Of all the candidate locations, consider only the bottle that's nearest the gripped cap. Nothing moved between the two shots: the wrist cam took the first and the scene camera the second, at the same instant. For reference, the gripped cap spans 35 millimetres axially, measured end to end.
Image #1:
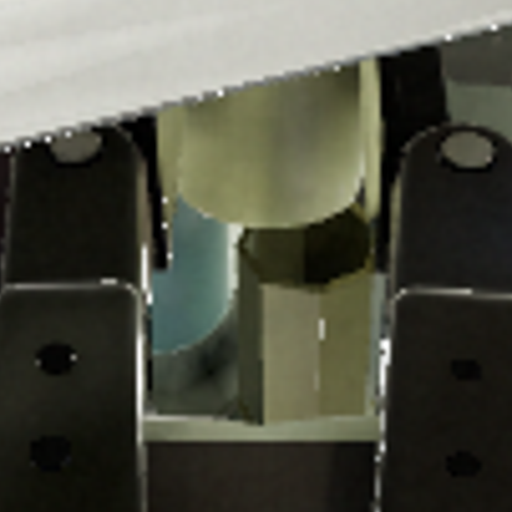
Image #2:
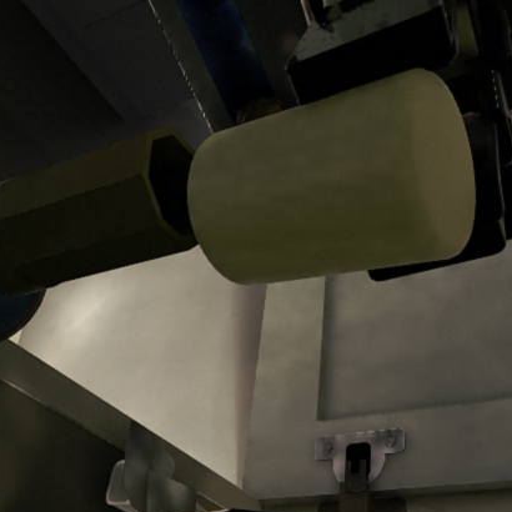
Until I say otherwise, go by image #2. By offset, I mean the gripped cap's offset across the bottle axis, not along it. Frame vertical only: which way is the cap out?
Toward the bottom
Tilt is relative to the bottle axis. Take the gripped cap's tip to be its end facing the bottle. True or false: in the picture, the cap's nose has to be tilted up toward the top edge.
False
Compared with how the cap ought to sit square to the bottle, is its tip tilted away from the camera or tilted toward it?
Away from the camera
